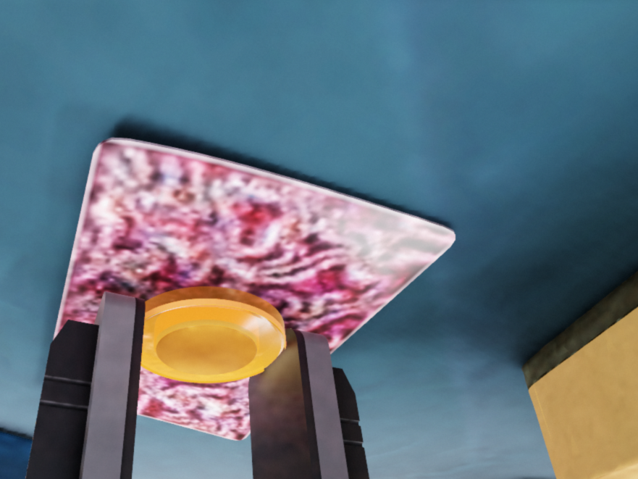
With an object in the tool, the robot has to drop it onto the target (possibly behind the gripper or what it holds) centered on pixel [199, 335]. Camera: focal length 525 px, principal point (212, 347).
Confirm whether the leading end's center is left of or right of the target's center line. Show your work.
Leading end at (206, 328), target at (199, 335)
Gap along the axis ≈ 3.4 mm
Pushed straight on, it lands at (207, 313)
Its miss has a component of 6.3 px right
Scale that way ≈ 4.99 px/mm
Offset = 6.3 / 4.99 = 1.3 mm
Answer: Right

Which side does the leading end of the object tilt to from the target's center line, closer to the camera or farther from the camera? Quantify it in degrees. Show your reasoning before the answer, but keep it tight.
If it were straight, the object would be seen about 57° from end-on
It's seen about 58° from end-on
Its rear end leans 58 - 57 = 1° farther from the camera, so its leading end points closer to the camera
Answer: 1 degree closer

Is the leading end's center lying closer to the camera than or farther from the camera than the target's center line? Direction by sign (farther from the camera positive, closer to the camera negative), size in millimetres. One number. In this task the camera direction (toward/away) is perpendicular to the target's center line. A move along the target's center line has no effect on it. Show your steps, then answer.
Leading end at (206, 328), target at (199, 335)
Gap along the axis ≈ 3.4 mm
Pushed straight on, it lands at (207, 313)
Its miss has a component of 22.8 px closer to the camera
Scale that way ≈ 2.71 px/mm
Offset = 22.8 / 2.71 = 8.4 mm
Answer: -8.4

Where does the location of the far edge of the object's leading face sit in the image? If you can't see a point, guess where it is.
(204, 363)

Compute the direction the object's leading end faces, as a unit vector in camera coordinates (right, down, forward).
[0.00, -0.87, 0.49]
